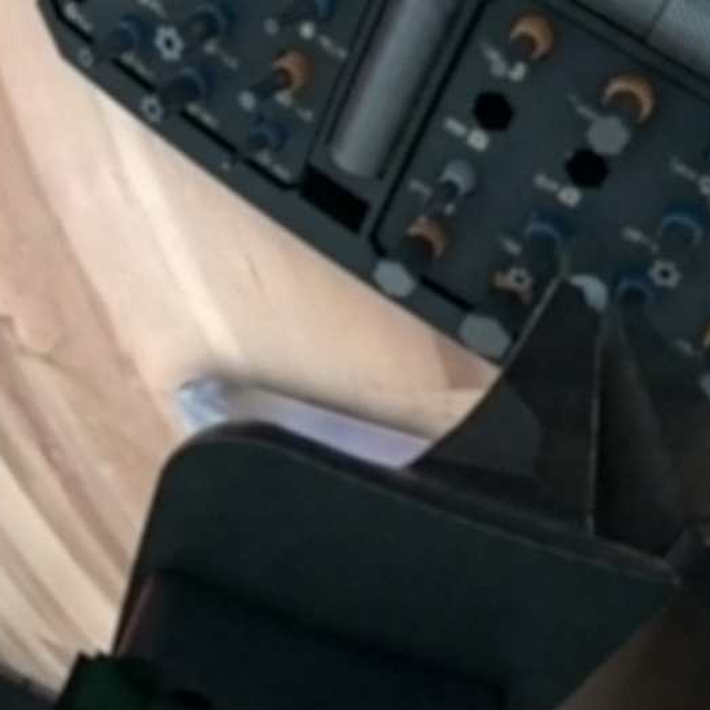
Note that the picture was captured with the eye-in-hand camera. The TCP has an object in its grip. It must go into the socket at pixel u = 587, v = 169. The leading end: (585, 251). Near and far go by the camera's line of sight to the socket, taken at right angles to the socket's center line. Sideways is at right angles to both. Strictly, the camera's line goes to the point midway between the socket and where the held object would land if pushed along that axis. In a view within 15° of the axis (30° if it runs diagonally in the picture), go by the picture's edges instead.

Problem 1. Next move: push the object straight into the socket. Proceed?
Not yet. Tilt the object's rear end 15° left, pivoting on its leading end. Move the object 6 mm left and 2 mm closer to the camera. Then push it straight in.
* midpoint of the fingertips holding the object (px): (571, 328)
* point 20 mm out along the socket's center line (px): (549, 230)
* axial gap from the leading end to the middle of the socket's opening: 17 mm
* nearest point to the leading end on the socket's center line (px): (555, 221)
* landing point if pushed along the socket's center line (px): (614, 196)
